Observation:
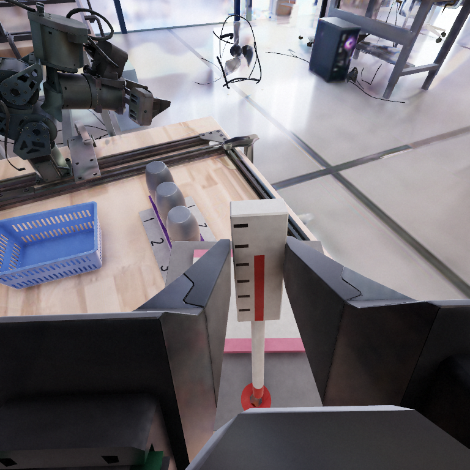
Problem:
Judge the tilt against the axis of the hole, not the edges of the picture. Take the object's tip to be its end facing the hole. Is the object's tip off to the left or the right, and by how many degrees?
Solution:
The right, 4°
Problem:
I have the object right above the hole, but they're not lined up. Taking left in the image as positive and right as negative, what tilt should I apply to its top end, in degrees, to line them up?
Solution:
-4°
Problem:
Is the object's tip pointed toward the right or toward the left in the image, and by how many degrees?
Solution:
Toward the right, 4°
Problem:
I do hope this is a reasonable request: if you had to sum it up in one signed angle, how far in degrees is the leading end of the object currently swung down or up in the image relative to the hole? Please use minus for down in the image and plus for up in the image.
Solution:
-15°
